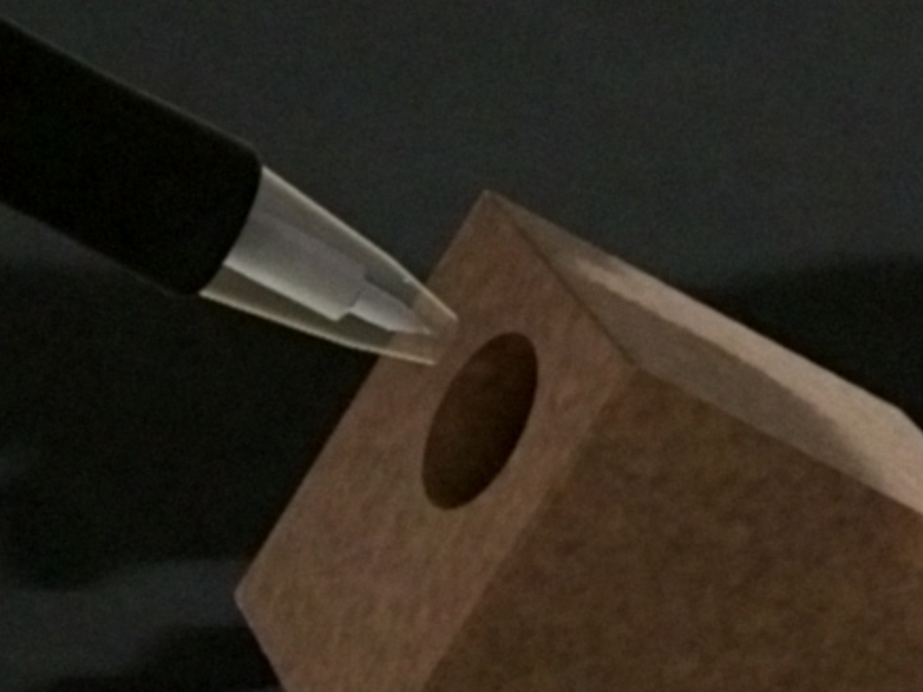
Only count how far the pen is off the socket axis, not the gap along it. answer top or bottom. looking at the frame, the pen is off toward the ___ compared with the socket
top
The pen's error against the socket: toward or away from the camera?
Toward
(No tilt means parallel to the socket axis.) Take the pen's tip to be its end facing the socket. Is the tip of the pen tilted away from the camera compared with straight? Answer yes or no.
no
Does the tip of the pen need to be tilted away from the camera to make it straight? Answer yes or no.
yes
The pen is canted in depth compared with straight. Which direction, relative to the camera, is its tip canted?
Toward the camera
